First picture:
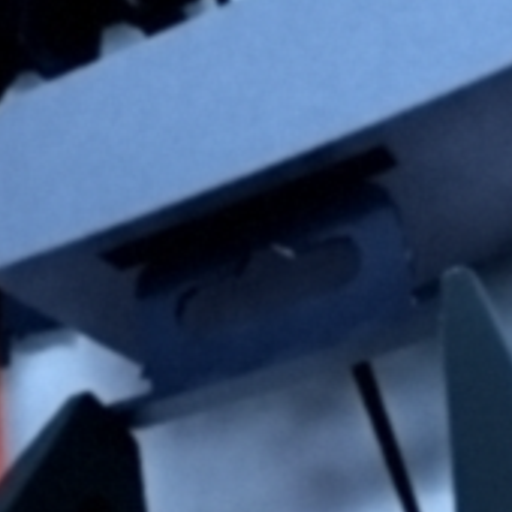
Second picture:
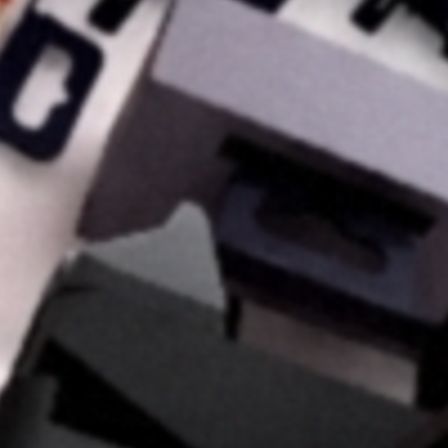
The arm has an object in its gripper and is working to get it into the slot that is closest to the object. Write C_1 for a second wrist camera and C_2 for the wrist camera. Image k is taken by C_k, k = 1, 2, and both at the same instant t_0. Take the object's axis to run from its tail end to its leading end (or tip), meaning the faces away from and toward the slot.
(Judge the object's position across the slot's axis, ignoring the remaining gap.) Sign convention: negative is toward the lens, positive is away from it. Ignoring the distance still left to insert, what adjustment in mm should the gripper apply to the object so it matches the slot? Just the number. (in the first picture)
-1.8
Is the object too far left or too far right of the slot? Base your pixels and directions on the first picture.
right
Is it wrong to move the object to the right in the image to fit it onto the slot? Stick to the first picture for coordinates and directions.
Yes
